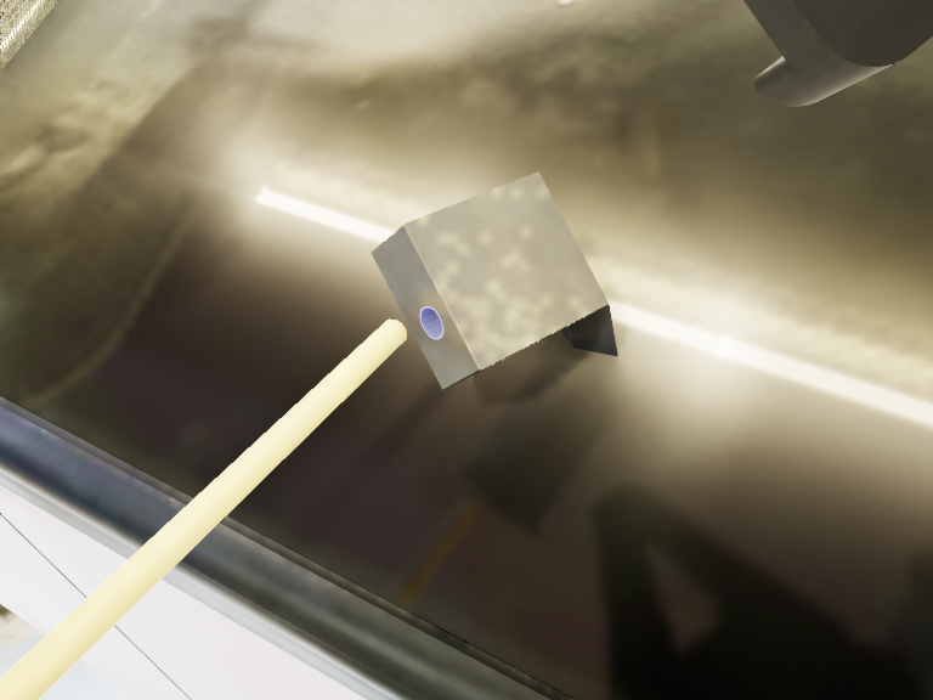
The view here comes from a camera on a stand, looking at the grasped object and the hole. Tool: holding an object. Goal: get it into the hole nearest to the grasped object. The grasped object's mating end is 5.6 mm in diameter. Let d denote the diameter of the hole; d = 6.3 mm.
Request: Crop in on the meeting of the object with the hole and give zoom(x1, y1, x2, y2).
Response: zoom(320, 250, 500, 430)
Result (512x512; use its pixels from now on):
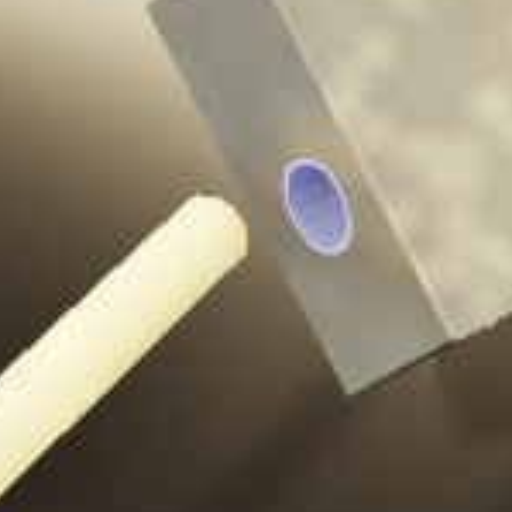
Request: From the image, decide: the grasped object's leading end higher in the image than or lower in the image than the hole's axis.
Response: higher
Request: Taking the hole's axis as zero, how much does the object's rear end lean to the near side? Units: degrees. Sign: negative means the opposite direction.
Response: -7
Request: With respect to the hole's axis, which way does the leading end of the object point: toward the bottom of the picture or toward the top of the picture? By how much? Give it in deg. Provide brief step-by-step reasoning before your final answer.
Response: Leading end at [227, 217]
10 mm back along its center line: [132, 308]
If it were straight, that would be at [116, 268]
The difference has a component of 42.9 px toward the bottom of the picture
At about 14.68 px/mm, that's 42.9 / 14.68 = 2.9 mm
Its rear end leans asin(2.9 / 10) = 17° that way, so its leading end points toward the top of the picture
Answer: up, 17°
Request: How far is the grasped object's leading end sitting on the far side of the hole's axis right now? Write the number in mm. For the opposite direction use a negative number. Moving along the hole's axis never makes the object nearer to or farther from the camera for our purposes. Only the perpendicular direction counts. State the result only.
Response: +6.5
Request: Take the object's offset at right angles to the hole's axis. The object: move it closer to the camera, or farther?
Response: Closer
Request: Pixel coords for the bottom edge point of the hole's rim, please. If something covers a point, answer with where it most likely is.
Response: [336, 249]
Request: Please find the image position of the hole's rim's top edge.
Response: [297, 164]
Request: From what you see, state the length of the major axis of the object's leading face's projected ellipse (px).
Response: 76 px
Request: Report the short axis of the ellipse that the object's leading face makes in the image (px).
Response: 32 px
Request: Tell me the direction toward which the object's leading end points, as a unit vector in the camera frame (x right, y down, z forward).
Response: [0.63, -0.63, 0.45]
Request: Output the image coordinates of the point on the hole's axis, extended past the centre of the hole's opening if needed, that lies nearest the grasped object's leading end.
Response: [286, 220]
